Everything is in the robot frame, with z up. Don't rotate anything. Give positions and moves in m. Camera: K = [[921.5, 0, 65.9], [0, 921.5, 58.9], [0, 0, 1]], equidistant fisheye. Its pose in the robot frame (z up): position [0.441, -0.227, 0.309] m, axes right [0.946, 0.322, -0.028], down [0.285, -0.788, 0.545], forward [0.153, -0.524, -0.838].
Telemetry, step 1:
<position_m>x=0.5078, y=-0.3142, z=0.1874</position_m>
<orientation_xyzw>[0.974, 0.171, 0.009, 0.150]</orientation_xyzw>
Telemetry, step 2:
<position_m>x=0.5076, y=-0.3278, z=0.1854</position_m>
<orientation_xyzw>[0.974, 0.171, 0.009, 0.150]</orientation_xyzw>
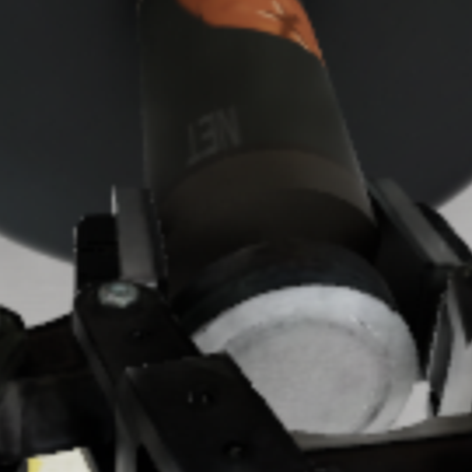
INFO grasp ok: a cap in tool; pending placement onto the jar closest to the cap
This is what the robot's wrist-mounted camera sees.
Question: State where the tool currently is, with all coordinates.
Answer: x=0.5076, y=-0.3278, z=0.1854
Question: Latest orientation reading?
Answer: [0.974, 0.171, 0.009, 0.150]
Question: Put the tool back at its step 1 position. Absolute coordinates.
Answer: x=0.5078, y=-0.3142, z=0.1874
